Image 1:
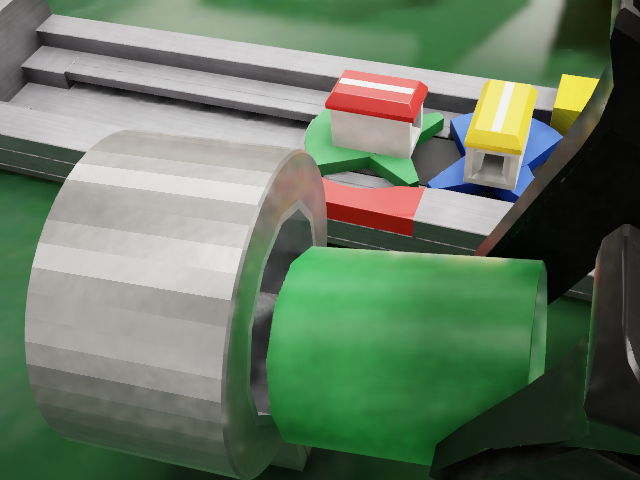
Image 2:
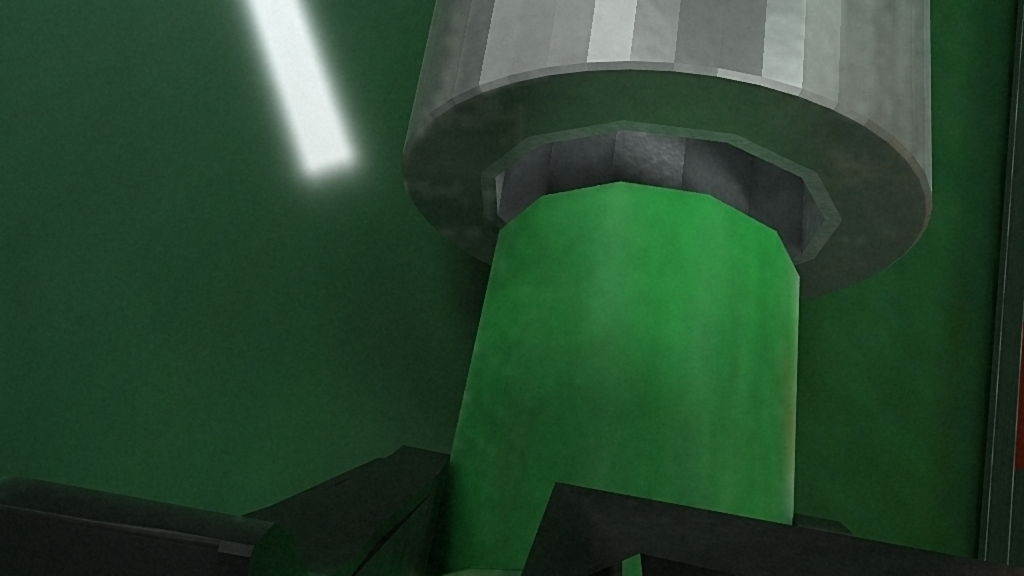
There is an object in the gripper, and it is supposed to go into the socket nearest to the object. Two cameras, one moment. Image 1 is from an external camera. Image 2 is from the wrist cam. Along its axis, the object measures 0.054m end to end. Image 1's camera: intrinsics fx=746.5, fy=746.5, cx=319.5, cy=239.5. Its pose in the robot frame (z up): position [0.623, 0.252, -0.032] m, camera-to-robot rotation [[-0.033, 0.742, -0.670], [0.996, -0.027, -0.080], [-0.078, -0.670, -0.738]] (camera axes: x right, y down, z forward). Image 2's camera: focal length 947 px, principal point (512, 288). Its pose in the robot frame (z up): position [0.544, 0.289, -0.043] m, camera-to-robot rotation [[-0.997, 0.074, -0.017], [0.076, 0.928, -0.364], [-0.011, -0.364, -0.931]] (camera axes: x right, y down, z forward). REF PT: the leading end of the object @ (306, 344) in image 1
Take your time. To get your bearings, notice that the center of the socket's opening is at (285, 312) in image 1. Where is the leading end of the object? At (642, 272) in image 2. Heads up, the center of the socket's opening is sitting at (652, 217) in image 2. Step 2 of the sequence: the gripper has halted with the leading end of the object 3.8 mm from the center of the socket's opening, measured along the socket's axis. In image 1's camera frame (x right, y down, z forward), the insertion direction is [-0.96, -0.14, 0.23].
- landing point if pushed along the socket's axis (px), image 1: (291, 341)
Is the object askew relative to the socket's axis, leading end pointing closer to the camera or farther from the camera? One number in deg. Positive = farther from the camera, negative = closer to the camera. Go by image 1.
8
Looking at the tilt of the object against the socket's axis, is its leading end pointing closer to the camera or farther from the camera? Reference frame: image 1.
farther
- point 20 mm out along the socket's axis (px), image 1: (370, 327)
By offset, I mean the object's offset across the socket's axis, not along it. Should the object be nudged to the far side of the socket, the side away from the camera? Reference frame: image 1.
No
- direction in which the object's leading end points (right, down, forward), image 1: [-0.93, -0.05, 0.35]
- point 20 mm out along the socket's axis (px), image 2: (639, 345)
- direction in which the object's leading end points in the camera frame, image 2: [0.17, -0.85, 0.49]
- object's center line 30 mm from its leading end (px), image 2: (620, 450)
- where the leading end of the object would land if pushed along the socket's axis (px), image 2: (644, 250)
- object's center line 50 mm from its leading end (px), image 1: (519, 367)
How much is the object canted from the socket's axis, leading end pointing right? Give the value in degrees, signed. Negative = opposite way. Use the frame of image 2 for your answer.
1
